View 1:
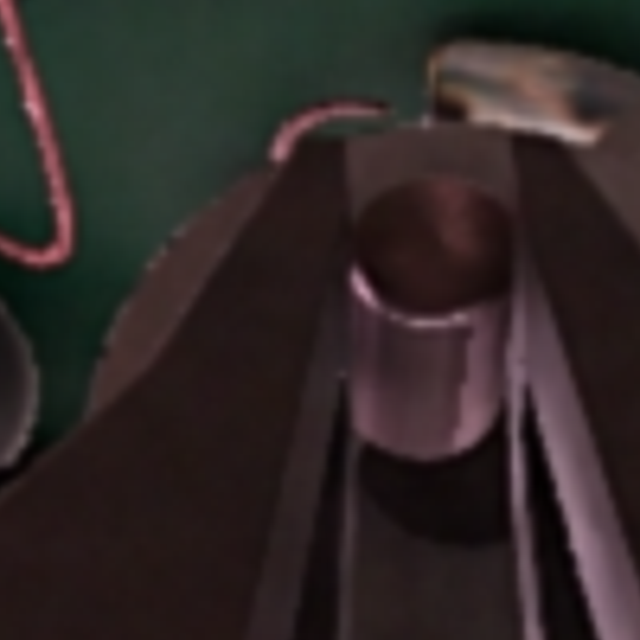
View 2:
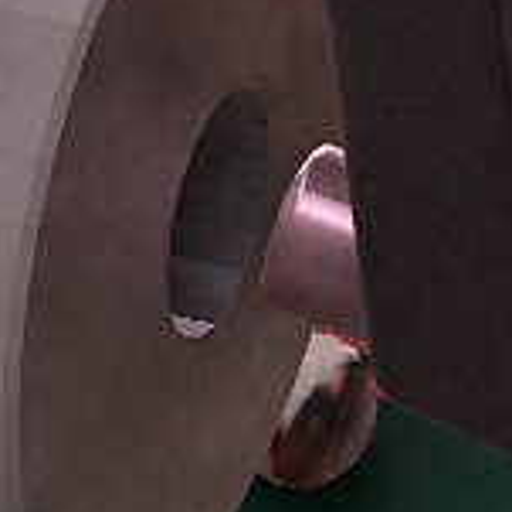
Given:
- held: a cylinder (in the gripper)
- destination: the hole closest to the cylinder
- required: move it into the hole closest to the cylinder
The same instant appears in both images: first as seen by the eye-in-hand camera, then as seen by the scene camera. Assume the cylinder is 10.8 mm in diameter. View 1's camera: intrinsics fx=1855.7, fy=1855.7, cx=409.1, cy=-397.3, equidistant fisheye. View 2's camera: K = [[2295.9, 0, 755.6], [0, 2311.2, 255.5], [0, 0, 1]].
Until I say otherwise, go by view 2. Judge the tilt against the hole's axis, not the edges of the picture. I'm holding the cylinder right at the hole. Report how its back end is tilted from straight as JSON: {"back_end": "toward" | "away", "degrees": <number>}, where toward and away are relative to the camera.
{"back_end": "away", "degrees": 6}

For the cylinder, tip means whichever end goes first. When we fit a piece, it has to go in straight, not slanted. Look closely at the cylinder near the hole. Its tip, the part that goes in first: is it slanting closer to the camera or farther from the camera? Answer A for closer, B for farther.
A

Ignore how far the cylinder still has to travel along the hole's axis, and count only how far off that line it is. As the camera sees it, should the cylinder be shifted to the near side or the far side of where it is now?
the near side

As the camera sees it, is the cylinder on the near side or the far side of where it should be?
the far side

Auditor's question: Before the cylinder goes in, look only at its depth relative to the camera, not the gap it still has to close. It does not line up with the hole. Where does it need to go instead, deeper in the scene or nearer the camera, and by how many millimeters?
Nearer the camera, 4.0 mm

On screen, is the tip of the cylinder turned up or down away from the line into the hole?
up

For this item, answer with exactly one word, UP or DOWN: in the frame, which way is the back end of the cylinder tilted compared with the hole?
DOWN

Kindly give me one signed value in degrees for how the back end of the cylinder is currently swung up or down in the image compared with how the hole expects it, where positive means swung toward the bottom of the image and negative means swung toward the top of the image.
+7°
